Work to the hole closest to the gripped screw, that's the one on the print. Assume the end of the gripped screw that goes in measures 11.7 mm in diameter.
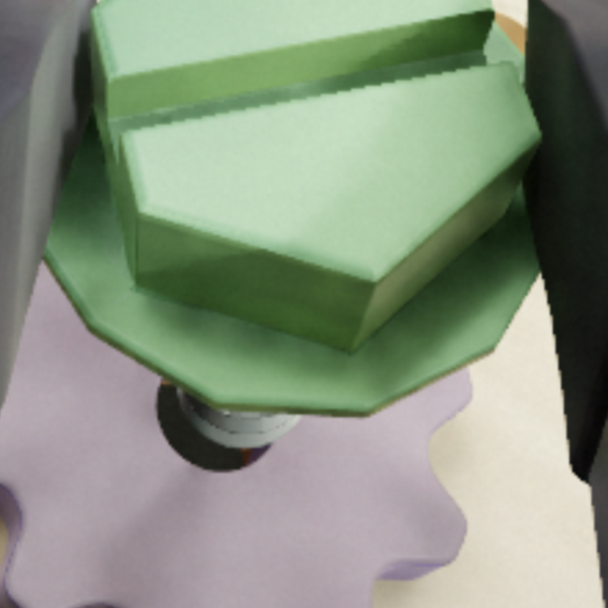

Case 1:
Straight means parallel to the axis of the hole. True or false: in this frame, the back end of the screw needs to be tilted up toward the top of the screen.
False

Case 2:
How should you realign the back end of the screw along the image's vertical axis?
Tilt it down

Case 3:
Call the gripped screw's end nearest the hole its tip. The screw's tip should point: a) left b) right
a

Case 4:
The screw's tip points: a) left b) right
b
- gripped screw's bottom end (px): [236, 390]
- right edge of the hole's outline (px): [279, 412]
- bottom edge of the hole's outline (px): [220, 471]
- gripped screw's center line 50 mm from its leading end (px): [289, 131]
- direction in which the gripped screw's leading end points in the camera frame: [0.01, 0.46, 0.89]
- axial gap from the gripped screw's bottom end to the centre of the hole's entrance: 7.9 mm
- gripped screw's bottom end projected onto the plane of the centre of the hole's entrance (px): [213, 412]
